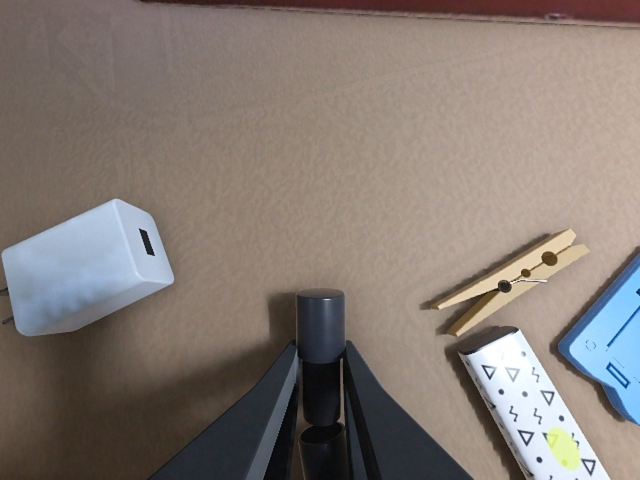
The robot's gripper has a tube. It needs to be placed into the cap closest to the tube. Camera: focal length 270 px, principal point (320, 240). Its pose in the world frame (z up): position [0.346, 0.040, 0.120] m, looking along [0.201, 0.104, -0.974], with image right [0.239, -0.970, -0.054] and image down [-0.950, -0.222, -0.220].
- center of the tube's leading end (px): (321, 413)
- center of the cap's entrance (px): (321, 431)
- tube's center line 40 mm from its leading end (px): (320, 302)
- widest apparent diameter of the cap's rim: 43 px
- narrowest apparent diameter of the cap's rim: 19 px
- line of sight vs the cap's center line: 68°
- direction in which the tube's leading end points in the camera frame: [0.01, 1.00, 0.02]
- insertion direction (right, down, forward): [0.20, 0.95, -0.23]
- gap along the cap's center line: 6.9 mm
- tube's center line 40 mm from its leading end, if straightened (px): (301, 301)
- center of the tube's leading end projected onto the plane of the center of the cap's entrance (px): (325, 434)
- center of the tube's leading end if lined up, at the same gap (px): (317, 411)
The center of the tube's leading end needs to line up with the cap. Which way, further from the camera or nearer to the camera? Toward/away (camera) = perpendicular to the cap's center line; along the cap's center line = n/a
further
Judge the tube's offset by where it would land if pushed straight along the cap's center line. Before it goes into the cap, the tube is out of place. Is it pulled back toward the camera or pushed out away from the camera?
Pulled back
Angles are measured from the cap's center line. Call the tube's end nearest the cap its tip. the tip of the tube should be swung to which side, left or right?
right
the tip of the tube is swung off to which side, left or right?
left
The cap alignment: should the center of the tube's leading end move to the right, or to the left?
left
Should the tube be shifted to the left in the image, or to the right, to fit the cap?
It should be shifted to the left.
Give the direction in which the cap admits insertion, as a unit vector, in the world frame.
[-0.90, -0.43, 0.00]
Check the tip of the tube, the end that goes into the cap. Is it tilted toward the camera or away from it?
Away from it
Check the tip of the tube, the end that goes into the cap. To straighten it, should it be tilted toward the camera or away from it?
Toward the camera
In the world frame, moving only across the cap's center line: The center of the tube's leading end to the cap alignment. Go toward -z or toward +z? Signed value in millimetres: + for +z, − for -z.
-2.7
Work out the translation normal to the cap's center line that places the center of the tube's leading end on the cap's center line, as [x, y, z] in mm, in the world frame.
[-0.7, 1.5, -2.7]
